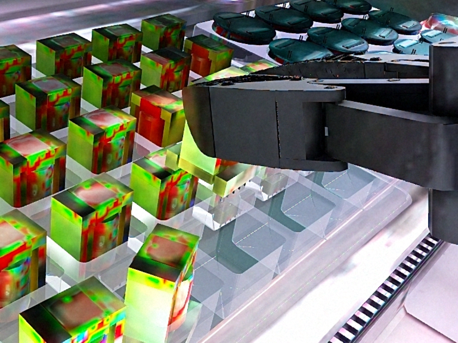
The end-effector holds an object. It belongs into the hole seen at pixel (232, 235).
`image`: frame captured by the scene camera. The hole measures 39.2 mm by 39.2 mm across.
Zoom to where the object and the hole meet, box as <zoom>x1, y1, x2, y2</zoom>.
<zoom>60, 73, 330, 343</zoom>
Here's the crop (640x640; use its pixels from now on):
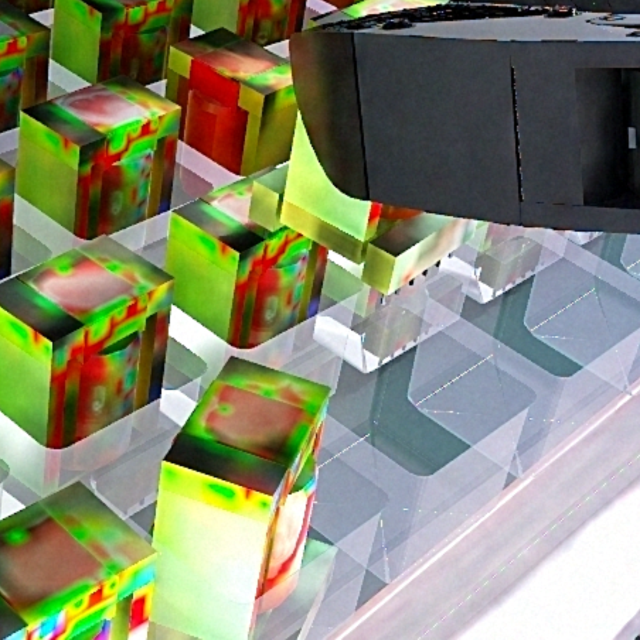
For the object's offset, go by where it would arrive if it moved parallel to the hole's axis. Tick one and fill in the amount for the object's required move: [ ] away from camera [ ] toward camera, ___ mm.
Toward camera, 15.0 mm
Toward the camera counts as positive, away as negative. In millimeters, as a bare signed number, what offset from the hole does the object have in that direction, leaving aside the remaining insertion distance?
-15.0
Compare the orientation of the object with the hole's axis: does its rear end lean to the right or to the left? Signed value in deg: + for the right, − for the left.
0
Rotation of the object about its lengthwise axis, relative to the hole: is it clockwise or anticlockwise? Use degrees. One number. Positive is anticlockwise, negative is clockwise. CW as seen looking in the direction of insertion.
5
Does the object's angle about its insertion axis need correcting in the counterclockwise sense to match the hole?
No.
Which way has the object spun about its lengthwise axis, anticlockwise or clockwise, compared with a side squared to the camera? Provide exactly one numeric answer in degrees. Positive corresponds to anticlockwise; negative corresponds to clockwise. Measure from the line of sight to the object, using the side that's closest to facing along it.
-30
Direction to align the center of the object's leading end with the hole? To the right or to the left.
Right
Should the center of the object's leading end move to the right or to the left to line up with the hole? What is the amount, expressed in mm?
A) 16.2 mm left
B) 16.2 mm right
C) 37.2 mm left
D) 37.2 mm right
B
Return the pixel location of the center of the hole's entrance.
(408,385)
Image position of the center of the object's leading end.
(358,247)
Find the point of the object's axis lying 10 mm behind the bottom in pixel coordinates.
(366,207)
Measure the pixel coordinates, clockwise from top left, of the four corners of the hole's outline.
(270,373), (396,303), (542,396), (422,480)
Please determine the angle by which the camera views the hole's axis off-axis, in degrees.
52 deg
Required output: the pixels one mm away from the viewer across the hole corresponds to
3.0
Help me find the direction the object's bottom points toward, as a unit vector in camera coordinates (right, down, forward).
[-0.18, 0.83, 0.53]
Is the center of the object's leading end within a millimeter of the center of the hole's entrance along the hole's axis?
No
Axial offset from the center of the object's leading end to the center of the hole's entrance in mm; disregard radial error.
20.7 mm
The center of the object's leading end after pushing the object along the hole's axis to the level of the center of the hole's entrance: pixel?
(342,326)
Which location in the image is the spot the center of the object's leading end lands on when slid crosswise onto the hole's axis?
(427,304)
